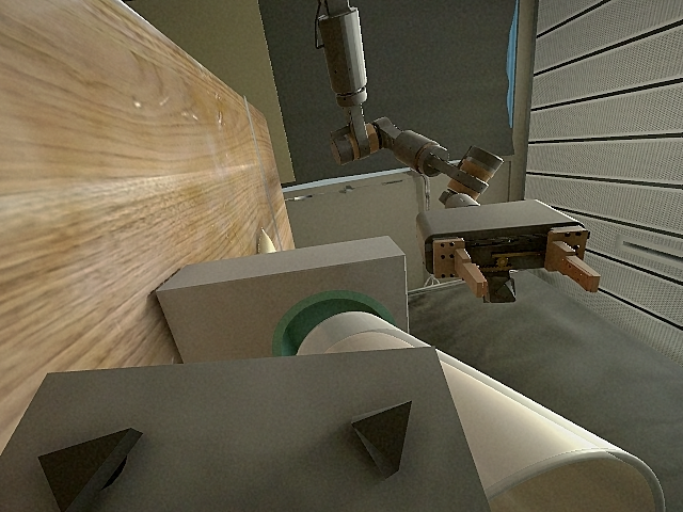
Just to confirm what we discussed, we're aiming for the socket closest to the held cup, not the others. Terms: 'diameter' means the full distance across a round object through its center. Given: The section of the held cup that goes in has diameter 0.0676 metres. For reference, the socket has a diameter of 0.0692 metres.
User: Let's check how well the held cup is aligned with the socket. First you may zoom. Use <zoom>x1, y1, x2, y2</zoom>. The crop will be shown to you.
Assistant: <zoom>240, 220, 440, 420</zoom>
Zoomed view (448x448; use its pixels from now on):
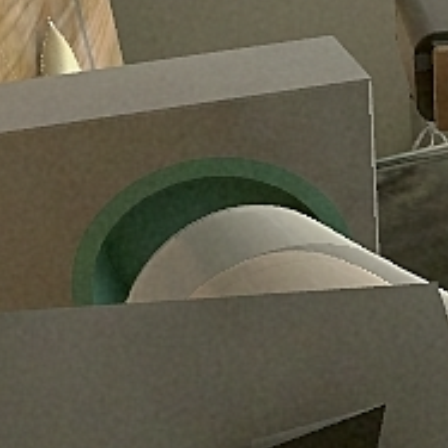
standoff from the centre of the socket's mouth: 21.5 mm
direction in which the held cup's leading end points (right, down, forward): [-0.30, -0.21, 0.93]
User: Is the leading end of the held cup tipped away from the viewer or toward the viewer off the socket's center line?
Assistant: away
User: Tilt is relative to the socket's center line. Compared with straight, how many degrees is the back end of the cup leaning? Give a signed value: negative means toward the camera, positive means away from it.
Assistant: -6°
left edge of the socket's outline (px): x=93, y=303
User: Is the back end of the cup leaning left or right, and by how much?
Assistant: Right, 13°
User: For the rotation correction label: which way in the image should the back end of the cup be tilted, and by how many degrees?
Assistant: Left, 13°
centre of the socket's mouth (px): x=216, y=284
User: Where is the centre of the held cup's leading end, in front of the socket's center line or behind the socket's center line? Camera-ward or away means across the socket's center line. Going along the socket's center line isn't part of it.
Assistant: in front
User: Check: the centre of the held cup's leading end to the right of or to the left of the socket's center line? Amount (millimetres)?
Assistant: 5.1 mm right
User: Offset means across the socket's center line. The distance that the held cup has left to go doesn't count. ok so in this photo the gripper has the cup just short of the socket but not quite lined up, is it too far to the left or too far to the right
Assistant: too far to the right
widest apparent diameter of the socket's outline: 246 px
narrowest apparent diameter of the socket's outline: 202 px
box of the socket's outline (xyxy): [91, 176, 337, 380]
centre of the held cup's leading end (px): x=240, y=314
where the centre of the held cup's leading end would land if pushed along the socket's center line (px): x=232, y=262
